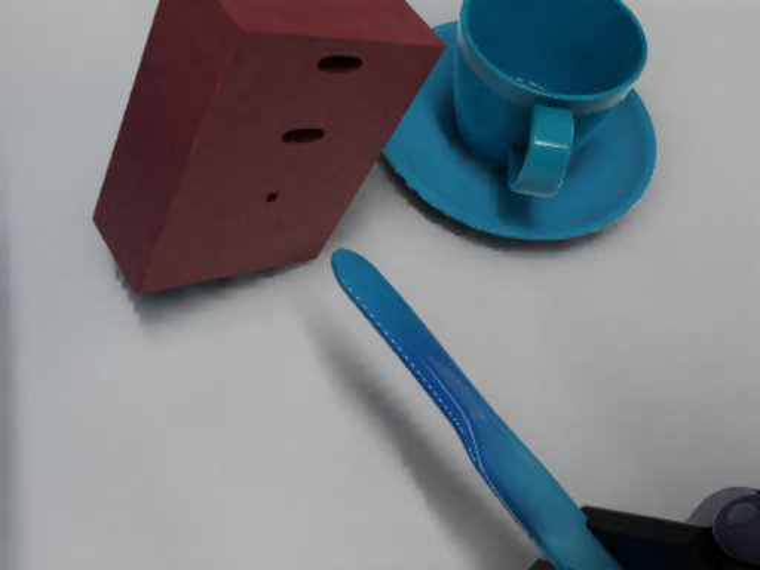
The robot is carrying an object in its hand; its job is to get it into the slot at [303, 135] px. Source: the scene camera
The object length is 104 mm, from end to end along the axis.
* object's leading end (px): (337, 251)
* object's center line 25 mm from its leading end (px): (409, 339)
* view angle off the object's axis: 78 degrees
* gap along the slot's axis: 29.7 mm
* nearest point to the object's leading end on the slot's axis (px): (372, 227)
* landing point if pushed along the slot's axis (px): (269, 158)
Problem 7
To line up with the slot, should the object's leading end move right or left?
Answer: right
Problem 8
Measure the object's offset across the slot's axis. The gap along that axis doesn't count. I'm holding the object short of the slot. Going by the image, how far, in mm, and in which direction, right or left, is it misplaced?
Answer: 9.4 mm, left
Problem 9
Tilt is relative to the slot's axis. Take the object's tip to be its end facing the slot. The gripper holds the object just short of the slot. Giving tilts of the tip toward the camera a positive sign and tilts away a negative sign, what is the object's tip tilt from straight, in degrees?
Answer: +13°
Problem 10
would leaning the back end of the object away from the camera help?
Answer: no
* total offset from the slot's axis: 9.5 mm
